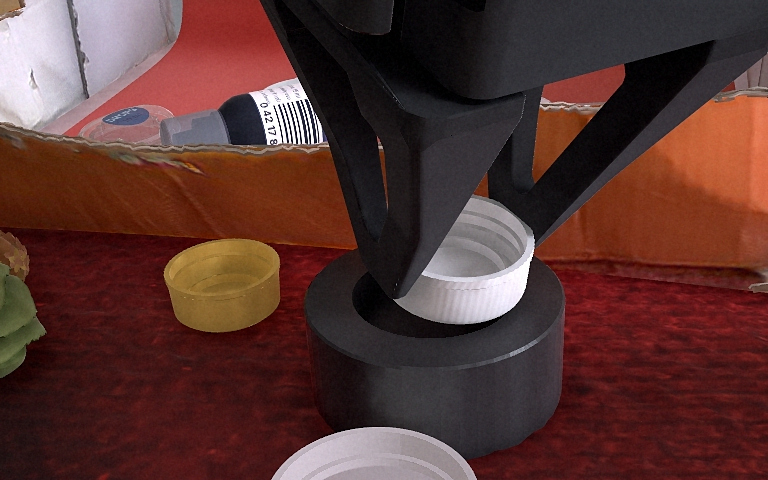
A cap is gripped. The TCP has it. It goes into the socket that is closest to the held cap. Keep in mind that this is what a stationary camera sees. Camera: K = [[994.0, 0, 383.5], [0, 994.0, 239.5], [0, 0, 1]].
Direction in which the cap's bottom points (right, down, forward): [-0.03, 0.81, 0.58]
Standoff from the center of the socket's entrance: 3 mm
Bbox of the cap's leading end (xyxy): [382, 240, 524, 327]
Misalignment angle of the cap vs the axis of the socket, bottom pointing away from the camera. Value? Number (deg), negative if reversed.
7.4
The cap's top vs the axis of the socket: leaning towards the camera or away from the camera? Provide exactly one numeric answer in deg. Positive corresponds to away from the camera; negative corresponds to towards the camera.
-7.4
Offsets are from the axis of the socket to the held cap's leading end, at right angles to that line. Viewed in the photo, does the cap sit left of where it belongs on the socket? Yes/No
No
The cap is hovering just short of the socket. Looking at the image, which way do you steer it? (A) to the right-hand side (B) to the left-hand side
B
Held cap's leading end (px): (453, 281)
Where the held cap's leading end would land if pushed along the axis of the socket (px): (453, 292)
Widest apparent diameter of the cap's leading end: 142 px
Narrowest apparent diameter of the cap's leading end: 87 px
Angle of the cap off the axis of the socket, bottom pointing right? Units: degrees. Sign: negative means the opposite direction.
-4.7
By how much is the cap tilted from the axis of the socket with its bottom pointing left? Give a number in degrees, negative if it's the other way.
4.7
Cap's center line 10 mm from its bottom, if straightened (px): (452, 244)
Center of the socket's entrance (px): (433, 292)
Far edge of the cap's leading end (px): (452, 240)
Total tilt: 8.8 deg
